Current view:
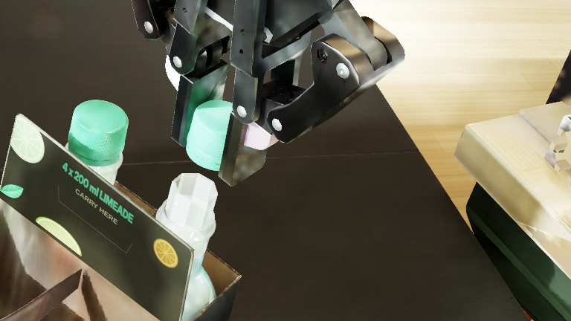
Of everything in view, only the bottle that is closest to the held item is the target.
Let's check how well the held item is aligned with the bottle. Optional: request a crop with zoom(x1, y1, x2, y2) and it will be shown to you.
zoom(120, 50, 280, 210)
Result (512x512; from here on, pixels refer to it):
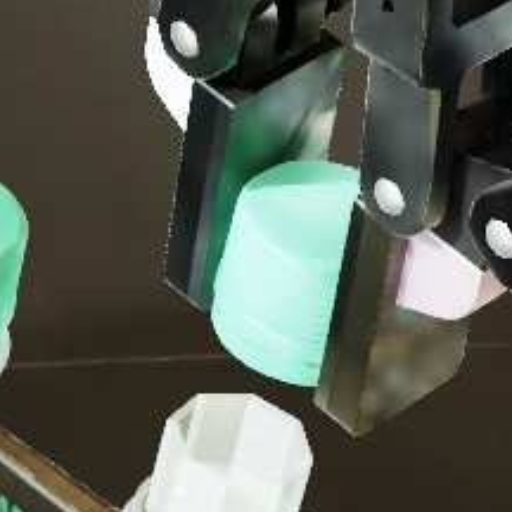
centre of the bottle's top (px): (240, 439)
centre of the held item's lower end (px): (301, 328)
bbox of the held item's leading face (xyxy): [211, 272, 390, 387]
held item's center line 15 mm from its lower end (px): (324, 241)
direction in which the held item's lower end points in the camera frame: [-0.23, 0.77, 0.59]
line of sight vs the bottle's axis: 51 degrees
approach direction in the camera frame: [-0.24, 0.76, 0.60]
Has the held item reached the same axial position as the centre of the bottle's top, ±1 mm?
no
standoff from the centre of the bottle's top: 15.6 mm
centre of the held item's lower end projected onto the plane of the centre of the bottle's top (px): (277, 415)
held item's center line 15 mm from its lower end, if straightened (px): (325, 242)
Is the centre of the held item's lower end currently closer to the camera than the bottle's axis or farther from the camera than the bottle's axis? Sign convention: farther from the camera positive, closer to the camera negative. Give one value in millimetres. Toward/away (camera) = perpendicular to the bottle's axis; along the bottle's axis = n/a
+7.0
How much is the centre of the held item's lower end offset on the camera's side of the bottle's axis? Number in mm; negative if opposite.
-7.0
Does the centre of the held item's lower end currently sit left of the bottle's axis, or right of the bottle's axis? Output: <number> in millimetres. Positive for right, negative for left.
+4.1
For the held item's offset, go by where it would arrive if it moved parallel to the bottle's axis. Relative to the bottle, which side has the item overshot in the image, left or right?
Right
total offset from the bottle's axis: 8.1 mm
